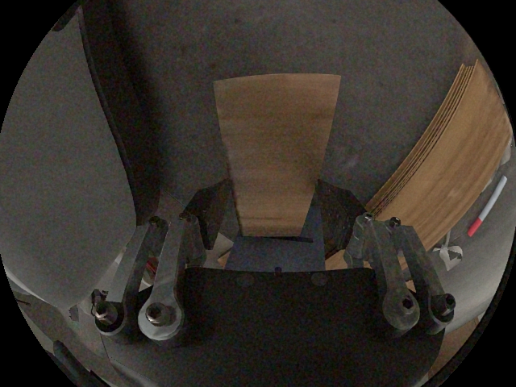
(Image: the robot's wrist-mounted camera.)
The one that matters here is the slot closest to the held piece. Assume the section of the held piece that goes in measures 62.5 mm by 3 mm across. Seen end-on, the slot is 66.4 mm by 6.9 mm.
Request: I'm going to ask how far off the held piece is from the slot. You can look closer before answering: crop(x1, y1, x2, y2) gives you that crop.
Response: crop(130, 30, 400, 300)
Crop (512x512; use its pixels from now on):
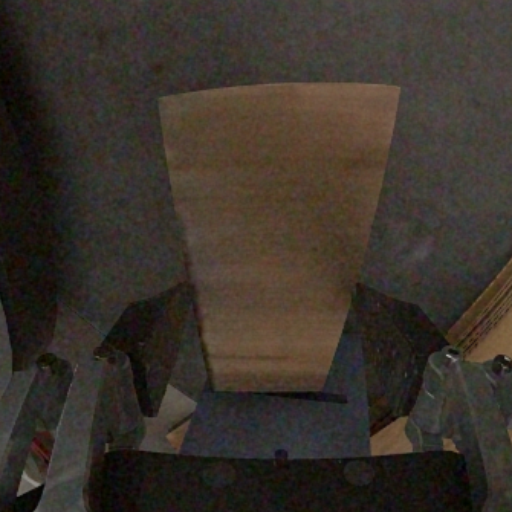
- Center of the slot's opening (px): (289, 393)
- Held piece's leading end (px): (266, 391)
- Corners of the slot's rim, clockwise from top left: (233, 381), (347, 395), (347, 404), (230, 390)
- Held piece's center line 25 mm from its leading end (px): (268, 367)
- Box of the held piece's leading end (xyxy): [210, 387, 321, 393]
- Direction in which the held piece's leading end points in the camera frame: [0.02, 0.66, 0.75]
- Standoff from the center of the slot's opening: 1 mm
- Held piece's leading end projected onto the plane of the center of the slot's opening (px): (266, 392)
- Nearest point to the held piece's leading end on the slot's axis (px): (289, 392)

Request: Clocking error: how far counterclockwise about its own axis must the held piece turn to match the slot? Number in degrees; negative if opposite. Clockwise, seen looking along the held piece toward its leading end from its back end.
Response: -9

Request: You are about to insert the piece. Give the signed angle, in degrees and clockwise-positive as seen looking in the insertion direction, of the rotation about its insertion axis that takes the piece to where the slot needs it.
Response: +9°

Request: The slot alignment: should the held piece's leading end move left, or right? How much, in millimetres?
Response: 13 mm right

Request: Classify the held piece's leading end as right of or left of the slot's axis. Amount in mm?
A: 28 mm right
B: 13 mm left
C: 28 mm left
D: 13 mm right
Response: B

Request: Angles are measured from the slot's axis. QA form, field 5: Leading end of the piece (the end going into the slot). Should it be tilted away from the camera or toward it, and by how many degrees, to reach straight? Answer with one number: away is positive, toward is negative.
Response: -14°

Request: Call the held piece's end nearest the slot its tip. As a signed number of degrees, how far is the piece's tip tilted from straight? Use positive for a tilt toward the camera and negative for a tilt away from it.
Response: -14°

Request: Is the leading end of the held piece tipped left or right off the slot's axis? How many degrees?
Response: 1 deg left
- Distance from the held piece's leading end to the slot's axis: 13 mm
